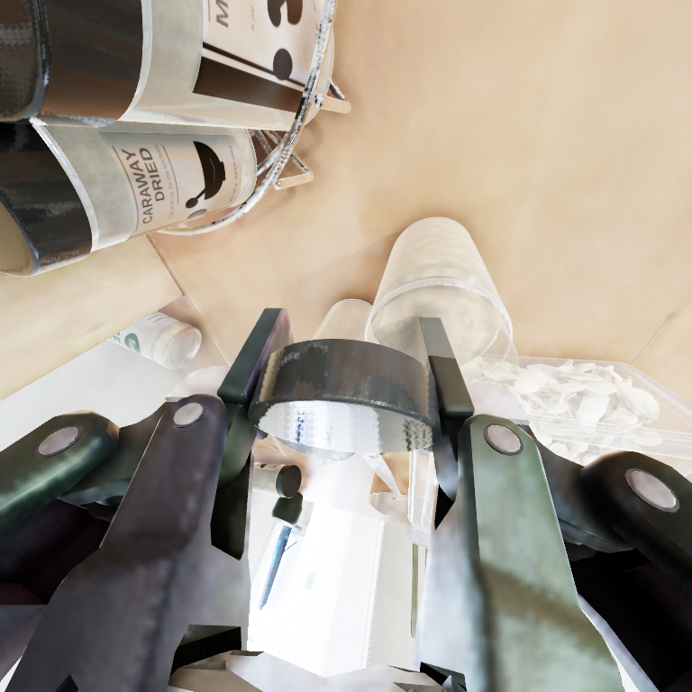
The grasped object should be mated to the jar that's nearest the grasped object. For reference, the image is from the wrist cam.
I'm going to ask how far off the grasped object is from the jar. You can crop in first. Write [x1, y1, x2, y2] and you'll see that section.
[130, 180, 560, 610]
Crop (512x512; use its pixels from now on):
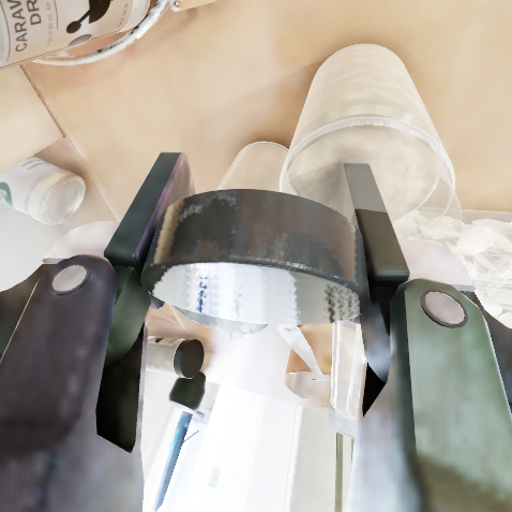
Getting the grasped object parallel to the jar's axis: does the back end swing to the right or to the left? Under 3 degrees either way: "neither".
Left
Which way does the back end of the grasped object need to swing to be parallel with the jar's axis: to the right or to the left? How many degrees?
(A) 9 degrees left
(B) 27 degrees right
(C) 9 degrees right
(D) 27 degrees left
A
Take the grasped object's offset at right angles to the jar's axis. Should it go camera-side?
Yes.
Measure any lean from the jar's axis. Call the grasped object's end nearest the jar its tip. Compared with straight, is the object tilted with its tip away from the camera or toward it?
It's tilted with its tip toward the camera.
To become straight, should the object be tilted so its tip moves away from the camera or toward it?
It should be tilted so its tip moves away from the camera.
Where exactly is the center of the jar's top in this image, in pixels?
[359, 229]
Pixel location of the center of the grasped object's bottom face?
[258, 245]
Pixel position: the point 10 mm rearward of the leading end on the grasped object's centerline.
[254, 290]
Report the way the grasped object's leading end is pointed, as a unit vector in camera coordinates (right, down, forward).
[0.10, -0.83, 0.56]
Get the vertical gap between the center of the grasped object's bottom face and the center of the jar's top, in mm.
8.8
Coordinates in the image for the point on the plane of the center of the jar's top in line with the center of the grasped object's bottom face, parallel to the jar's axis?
[267, 219]
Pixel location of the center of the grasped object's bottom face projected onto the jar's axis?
[359, 259]
